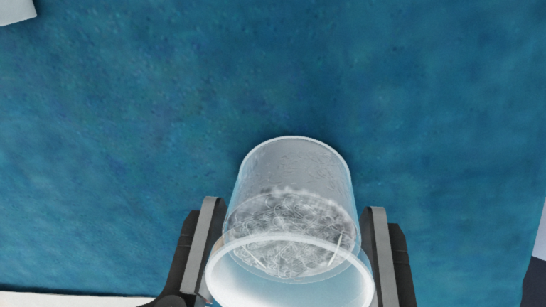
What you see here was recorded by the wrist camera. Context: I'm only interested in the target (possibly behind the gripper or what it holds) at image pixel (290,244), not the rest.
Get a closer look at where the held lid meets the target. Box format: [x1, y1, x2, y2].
[130, 67, 370, 307]
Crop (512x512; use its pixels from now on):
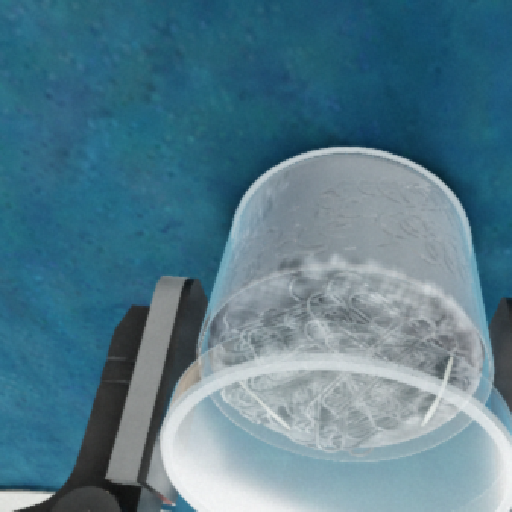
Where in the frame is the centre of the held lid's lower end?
(338, 439)
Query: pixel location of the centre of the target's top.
(341, 378)
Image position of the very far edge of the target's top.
(336, 464)
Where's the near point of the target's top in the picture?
(348, 266)
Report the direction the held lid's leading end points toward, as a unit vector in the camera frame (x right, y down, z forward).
[0.11, -0.58, 0.81]
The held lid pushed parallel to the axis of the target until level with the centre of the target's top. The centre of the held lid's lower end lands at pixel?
(342, 369)
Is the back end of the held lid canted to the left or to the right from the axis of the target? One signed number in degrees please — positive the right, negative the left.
-1
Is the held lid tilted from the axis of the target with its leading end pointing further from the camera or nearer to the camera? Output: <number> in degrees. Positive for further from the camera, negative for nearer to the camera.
-1
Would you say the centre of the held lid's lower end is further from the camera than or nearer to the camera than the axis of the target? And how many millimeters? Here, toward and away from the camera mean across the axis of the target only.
2.6 mm nearer
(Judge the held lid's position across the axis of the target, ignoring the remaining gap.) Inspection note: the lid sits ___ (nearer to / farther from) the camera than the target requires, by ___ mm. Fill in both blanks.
Nearer to, 2.6 mm
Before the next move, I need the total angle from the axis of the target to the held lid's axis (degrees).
1
